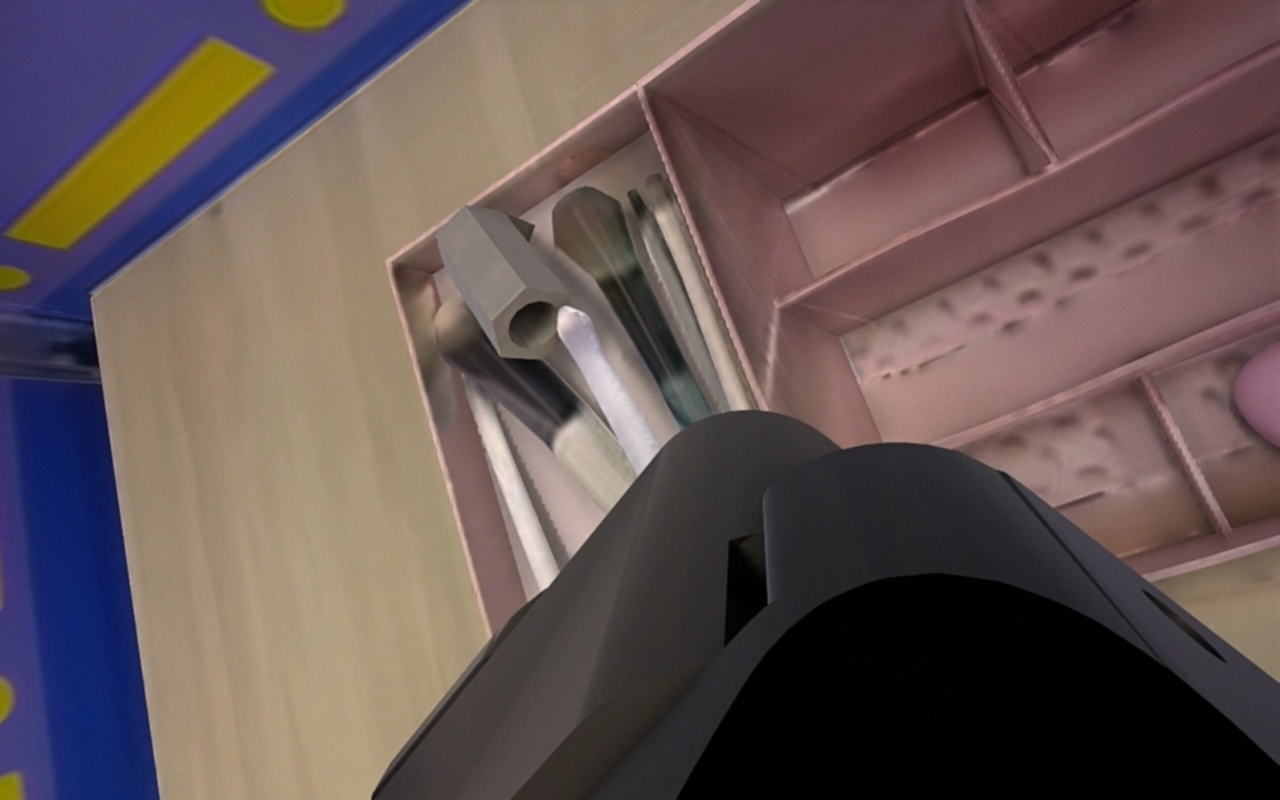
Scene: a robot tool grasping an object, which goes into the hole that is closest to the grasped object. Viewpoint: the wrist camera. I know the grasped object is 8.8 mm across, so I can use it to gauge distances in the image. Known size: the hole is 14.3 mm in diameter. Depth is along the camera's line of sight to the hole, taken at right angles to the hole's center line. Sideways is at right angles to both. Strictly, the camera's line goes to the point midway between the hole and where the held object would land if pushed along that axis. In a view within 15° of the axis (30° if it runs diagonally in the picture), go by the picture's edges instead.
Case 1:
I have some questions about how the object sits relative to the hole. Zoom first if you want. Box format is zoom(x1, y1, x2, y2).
zoom(470, 220, 640, 390)
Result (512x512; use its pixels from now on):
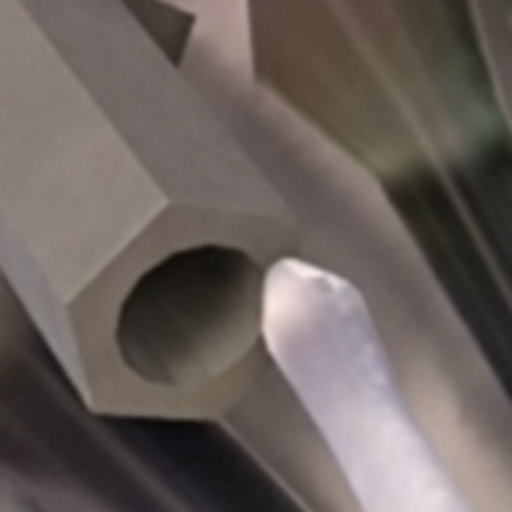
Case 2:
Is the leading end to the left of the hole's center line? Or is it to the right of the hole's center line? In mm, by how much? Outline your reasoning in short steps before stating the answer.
Leading end at (287, 279), hole at (194, 316)
Gap along the axis ≈ 3.2 mm
Pushed straight in, it lands at (272, 259)
Its miss has a component of 96.1 px to the right
Scale that way ≈ 11.68 px/mm
Offset = 96.1 / 11.68 = 8.2 mm
Answer: Right, 8.2 mm
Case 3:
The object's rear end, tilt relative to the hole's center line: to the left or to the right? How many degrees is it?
Left, 5 degrees
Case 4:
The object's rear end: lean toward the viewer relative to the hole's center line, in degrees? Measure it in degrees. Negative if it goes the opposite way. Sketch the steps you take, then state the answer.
Leading end at (287, 279)
30 mm back along its center line: (396, 469)
If it were straight, that would be at (447, 483)
The difference has a component of 38.2 px toward the viewer
At about 9.05 px/mm, that's 38.2 / 9.05 = 4.2 mm
Its rear end leans asin(4.2 / 30) = 8° that way, so its leading end points away from the viewer
Answer: 8
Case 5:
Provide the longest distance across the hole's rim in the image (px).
168 px
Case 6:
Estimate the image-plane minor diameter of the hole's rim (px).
126 px
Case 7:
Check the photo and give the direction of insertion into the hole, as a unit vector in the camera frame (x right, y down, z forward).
[-0.47, -0.60, 0.65]
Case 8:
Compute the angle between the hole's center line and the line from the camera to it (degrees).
40 degrees
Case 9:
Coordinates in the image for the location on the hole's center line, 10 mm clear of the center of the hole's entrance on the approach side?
(240, 380)
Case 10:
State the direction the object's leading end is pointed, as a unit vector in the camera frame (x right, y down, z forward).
[-0.35, -0.56, 0.75]
